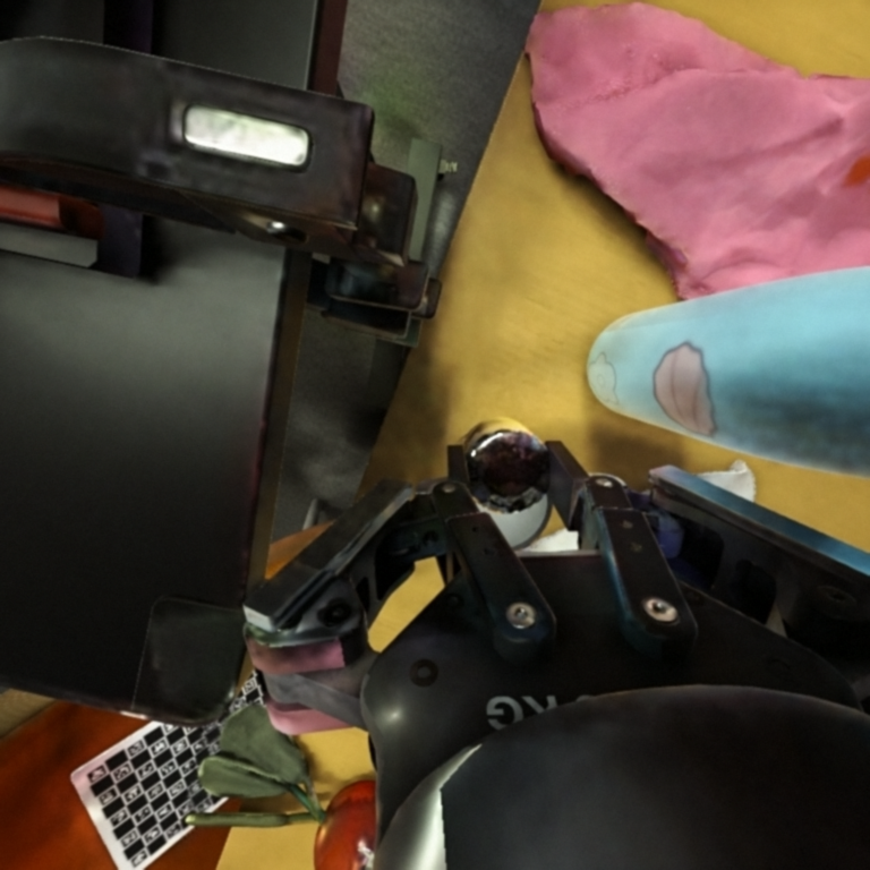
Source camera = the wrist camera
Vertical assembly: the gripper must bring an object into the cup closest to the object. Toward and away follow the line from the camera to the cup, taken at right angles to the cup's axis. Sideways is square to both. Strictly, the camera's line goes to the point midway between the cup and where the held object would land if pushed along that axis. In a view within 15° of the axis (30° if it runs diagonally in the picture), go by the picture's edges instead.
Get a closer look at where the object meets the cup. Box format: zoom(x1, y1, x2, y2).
zoom(310, 220, 700, 610)
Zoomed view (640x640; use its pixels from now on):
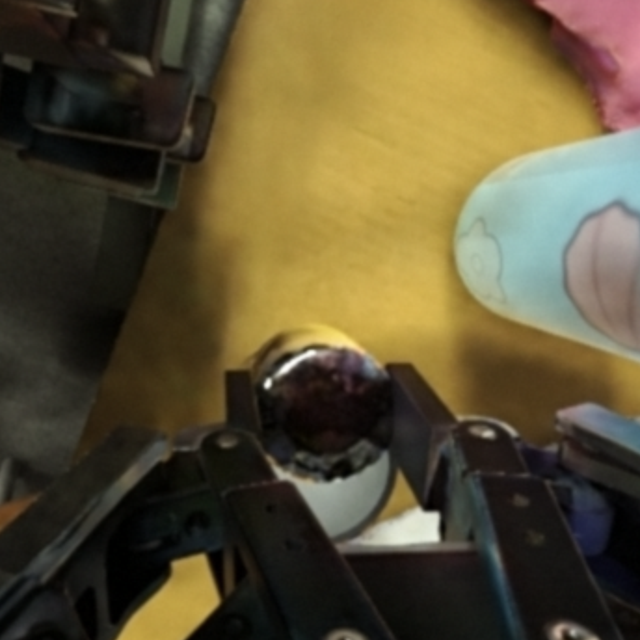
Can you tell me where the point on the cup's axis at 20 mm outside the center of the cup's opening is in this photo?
x=317, y=492
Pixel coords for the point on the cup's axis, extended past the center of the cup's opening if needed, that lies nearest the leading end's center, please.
x=313, y=480
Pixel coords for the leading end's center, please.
x=308, y=386
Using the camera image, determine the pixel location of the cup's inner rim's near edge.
x=278, y=396
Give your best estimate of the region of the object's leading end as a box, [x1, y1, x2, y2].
[246, 324, 371, 445]
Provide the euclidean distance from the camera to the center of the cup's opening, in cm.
21.0 cm
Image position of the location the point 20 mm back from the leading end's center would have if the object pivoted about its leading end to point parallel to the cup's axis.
x=318, y=404
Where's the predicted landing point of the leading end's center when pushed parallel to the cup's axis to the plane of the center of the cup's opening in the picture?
x=304, y=377
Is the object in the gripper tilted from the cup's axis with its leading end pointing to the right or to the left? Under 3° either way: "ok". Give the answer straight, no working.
ok
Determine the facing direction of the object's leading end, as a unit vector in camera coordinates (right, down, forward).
[0.03, -0.21, 0.98]
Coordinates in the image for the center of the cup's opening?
x=308, y=467
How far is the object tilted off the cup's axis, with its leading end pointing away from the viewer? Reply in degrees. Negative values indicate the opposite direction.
-0.5
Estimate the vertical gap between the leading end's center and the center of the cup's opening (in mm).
11.2
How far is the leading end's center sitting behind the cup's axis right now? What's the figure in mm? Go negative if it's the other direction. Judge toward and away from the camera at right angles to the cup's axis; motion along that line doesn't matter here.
-28.7
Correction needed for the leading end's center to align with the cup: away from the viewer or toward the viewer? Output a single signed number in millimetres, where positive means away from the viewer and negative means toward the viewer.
28.7
